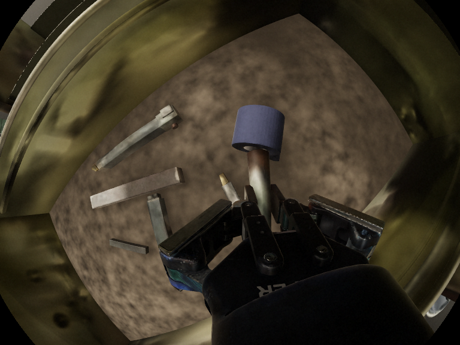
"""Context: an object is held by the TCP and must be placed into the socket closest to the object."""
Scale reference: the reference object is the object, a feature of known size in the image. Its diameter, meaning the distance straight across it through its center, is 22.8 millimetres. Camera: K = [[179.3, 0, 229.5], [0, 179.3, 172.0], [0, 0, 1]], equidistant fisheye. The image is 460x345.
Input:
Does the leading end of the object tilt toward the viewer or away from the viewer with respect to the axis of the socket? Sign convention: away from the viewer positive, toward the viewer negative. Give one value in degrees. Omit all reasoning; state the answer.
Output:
+14

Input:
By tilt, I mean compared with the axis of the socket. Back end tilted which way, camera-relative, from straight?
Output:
Toward the camera.

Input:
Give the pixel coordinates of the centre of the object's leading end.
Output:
(257, 153)

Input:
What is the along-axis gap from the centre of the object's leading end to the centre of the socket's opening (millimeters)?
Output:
4.5 mm

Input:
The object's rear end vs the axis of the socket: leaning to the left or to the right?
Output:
Right

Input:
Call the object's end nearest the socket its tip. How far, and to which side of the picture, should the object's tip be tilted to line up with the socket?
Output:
13° to the right

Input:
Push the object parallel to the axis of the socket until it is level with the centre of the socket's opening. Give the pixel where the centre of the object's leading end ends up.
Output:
(258, 149)

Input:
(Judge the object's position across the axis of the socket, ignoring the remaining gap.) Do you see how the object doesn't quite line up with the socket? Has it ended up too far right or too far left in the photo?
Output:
It's ended up too far right.

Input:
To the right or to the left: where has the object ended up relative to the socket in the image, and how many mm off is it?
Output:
To the right, 2.6 mm

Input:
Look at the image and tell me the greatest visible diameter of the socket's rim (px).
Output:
25 px

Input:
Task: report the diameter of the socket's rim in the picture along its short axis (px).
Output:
5 px

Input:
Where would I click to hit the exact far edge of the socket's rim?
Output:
(255, 152)

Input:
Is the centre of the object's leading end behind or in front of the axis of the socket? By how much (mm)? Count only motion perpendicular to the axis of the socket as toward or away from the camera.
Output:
Hard to tell from this view: probably between 10.0 mm in front and 11.0 mm behind. A closer look or another angle would help.

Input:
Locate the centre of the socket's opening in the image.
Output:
(255, 149)

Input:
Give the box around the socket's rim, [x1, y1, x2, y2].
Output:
[243, 146, 268, 152]

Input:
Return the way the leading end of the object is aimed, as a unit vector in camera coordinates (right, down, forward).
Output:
[-0.02, -0.95, 0.32]

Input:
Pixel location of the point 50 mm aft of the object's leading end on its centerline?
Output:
(261, 204)
